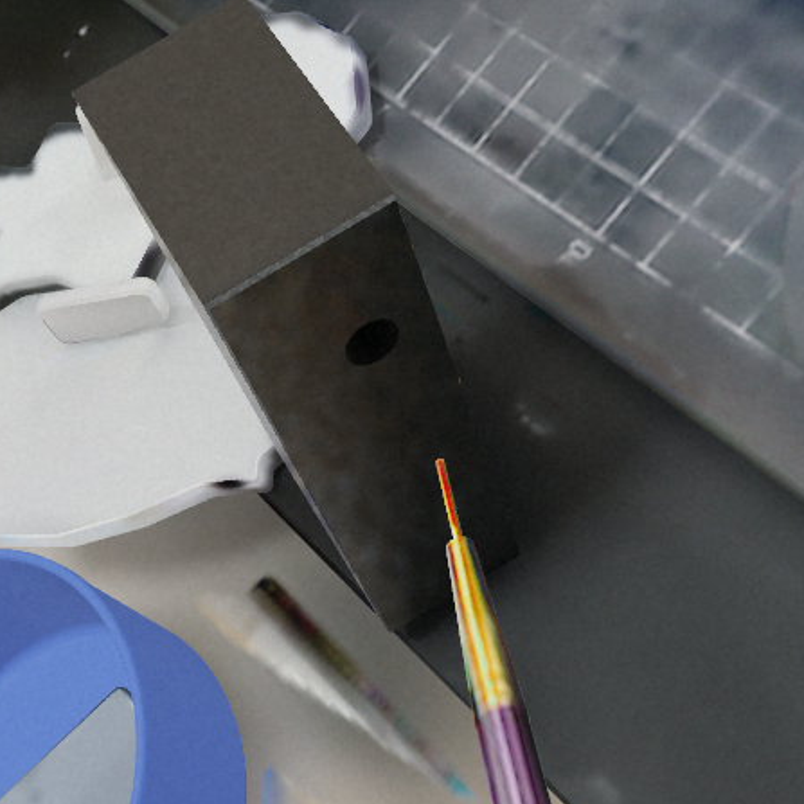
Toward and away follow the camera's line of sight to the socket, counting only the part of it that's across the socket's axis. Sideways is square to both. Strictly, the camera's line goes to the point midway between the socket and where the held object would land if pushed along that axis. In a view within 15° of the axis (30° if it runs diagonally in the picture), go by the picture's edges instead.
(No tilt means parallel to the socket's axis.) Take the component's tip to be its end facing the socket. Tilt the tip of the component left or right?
Left
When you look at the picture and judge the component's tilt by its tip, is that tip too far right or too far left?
The tip is too far right.
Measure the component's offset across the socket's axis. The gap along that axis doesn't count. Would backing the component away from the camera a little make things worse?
Yes
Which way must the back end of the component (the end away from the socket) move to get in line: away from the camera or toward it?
Away from the camera
